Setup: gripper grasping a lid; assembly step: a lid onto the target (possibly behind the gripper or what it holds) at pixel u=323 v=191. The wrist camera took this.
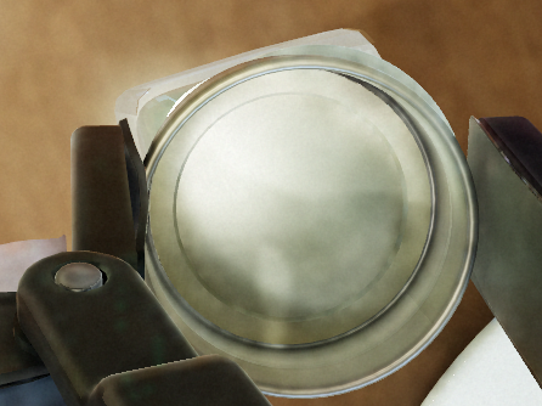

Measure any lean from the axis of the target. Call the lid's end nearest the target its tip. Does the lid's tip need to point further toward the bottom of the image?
Yes

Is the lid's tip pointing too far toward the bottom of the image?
No

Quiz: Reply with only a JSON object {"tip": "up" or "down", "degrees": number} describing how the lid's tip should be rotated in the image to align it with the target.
{"tip": "down", "degrees": 11}

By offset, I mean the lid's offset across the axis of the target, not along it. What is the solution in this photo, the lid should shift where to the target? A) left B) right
B

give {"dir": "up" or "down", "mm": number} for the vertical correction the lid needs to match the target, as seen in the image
{"dir": "up", "mm": 1.4}

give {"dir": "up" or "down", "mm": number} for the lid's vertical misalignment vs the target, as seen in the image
{"dir": "down", "mm": 1.4}
